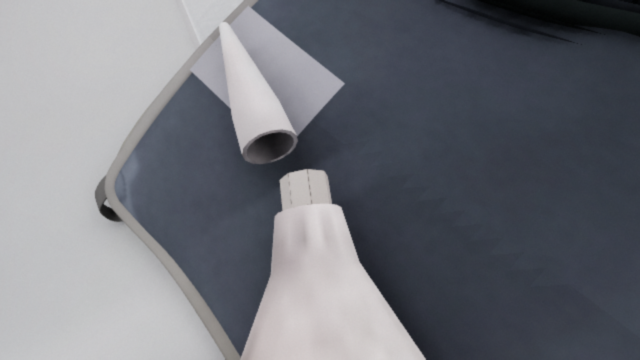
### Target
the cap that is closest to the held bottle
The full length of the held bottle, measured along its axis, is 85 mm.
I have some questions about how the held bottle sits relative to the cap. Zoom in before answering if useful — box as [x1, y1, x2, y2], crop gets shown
[190, 60, 490, 360]
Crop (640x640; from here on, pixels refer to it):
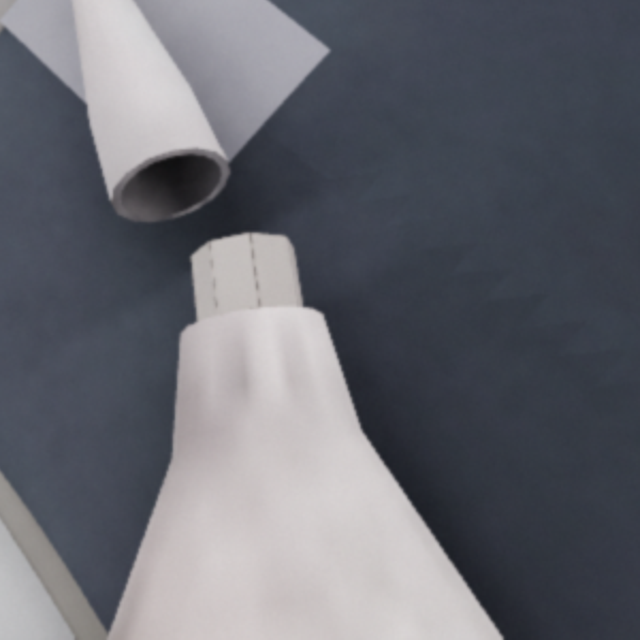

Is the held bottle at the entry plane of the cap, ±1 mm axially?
No
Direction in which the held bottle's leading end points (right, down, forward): [-0.14, -0.93, 0.33]
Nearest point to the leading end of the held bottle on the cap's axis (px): (207, 280)
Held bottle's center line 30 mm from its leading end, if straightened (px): (352, 513)

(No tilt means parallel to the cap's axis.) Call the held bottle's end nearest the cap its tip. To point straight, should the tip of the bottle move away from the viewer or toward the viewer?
away

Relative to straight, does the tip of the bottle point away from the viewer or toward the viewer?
toward
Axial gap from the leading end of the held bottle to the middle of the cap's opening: 14 mm

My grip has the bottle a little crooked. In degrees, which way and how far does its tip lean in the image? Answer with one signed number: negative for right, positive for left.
-14.2°

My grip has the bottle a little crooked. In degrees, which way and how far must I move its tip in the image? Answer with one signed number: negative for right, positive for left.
14.2°
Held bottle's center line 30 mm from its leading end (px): (279, 533)

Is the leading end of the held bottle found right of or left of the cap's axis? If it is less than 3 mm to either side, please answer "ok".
Right

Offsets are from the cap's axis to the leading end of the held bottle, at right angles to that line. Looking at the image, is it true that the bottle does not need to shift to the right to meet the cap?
Yes

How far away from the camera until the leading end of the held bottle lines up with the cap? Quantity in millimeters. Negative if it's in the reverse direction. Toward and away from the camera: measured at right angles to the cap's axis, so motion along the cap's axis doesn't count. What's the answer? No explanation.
4

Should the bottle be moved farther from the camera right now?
Yes
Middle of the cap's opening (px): (172, 187)
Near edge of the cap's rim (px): (159, 160)
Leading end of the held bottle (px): (243, 252)
